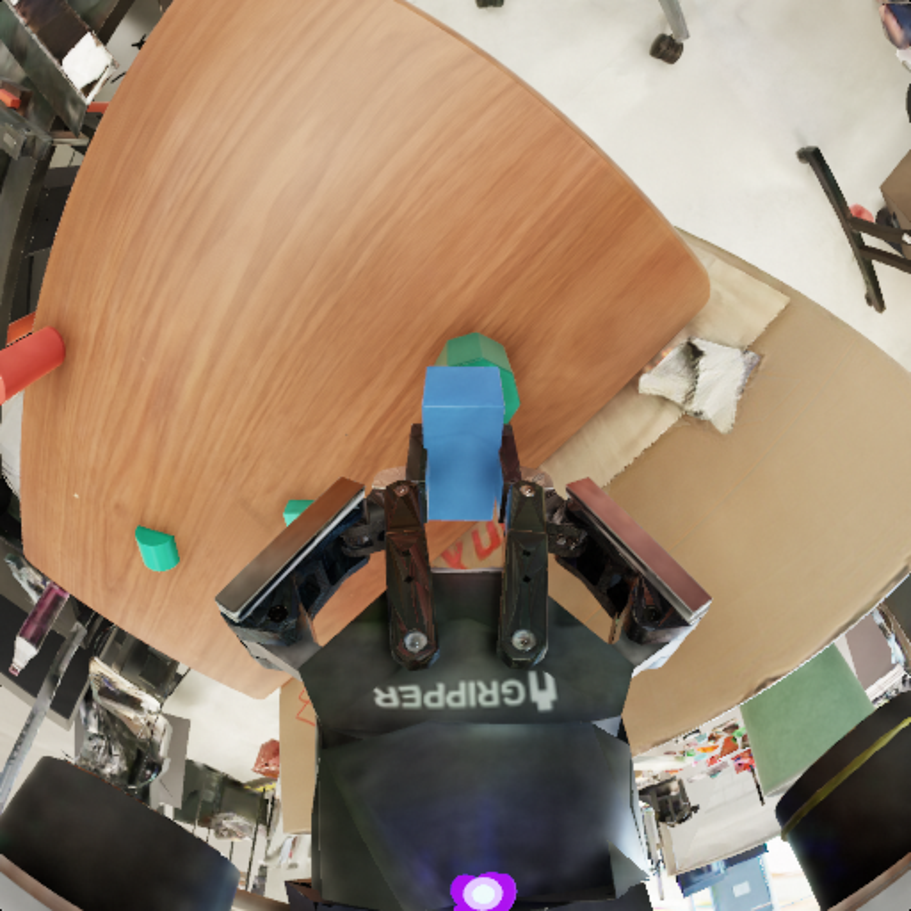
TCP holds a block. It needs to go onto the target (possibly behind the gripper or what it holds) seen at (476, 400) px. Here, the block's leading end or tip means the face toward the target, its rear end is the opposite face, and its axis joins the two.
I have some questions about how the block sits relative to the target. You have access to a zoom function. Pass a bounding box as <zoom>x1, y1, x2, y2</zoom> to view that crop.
<zoom>400, 320, 600, 520</zoom>
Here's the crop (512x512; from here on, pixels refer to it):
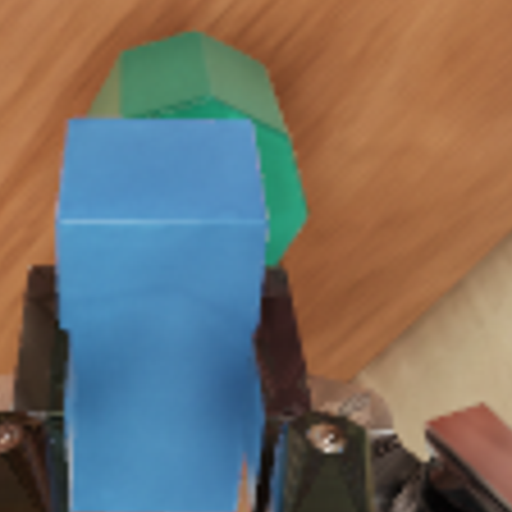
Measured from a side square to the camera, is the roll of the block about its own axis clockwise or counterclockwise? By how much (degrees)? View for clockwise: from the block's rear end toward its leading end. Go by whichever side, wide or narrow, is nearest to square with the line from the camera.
Clockwise, 2 degrees
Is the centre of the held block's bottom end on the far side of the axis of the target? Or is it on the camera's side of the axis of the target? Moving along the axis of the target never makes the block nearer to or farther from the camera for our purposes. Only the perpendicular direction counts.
Far side
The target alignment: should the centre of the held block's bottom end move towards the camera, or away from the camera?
Towards
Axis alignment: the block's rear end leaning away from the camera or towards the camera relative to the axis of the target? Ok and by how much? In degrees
Away, 8 degrees
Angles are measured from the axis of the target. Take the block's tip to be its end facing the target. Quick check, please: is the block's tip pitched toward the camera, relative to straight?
Yes
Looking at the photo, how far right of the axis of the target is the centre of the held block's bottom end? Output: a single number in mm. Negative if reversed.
-7.8
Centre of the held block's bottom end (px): [155, 270]
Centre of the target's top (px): [196, 206]
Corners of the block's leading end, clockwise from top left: [67, 115], [253, 117], [229, 399], [74, 397]
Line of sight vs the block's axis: 36 degrees
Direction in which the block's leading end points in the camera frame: [0.00, -0.65, 0.76]
